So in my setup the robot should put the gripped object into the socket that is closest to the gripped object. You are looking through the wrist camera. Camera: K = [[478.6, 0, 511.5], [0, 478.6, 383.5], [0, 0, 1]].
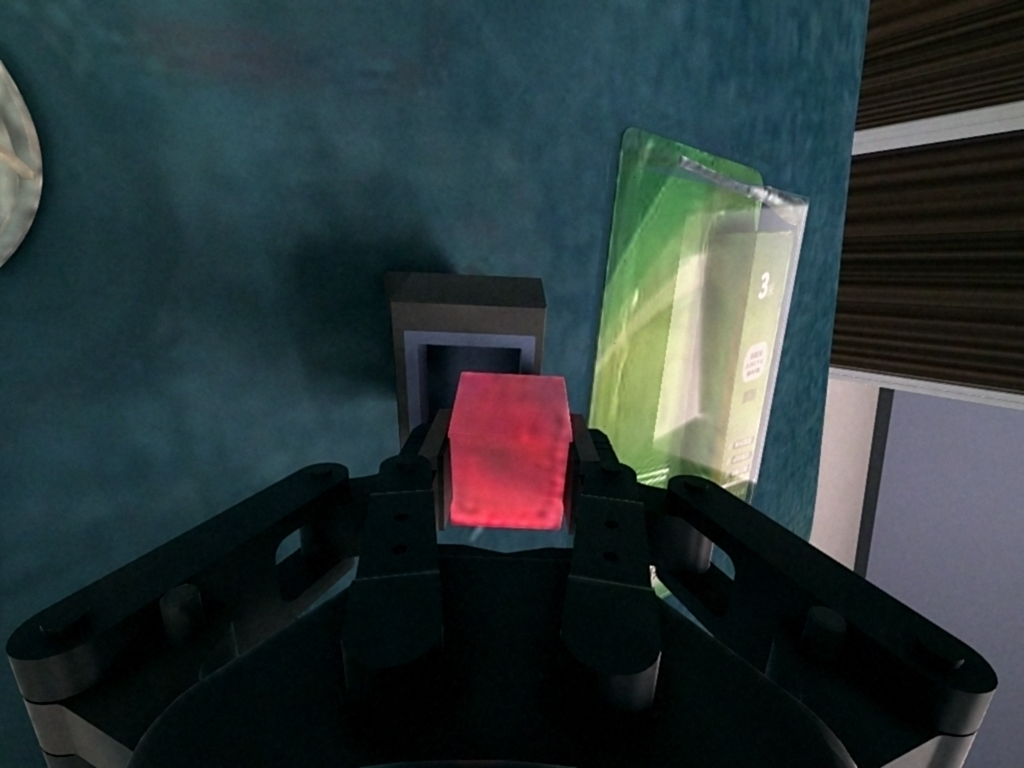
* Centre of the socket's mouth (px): (469, 395)
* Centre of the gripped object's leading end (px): (510, 417)
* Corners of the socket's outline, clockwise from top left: (417, 343), (522, 348), (516, 441), (421, 437)
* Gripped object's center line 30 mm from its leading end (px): (508, 475)
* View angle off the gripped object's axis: 35.5°
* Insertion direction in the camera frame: [0.01, -0.44, 0.90]
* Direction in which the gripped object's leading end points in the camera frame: [0.02, -0.52, 0.85]
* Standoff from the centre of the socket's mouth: 5.3 mm
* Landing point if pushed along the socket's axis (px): (510, 410)
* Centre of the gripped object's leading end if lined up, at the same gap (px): (468, 401)
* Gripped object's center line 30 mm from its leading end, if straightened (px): (509, 468)

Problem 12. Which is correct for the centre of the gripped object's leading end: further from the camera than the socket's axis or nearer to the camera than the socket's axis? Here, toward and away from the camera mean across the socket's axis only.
Further

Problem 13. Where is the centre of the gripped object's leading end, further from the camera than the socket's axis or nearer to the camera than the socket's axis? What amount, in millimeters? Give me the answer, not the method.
Further, 4.7 mm

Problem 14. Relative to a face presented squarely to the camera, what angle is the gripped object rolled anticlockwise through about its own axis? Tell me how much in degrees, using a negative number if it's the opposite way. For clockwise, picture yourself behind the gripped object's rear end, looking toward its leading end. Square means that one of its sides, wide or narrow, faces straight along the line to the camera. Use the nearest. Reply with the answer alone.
-0.5

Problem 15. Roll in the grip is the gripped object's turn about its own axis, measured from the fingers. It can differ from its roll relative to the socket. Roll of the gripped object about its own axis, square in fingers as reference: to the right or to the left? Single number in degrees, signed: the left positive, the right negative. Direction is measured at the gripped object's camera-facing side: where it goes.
-0.9

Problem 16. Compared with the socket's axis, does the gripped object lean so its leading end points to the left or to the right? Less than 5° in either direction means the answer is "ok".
ok

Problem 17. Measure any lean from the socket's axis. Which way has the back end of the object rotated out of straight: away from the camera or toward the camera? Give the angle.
Away from the camera, 5.6°

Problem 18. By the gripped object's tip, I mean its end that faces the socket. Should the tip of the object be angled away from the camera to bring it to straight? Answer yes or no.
yes
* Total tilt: 5.6°
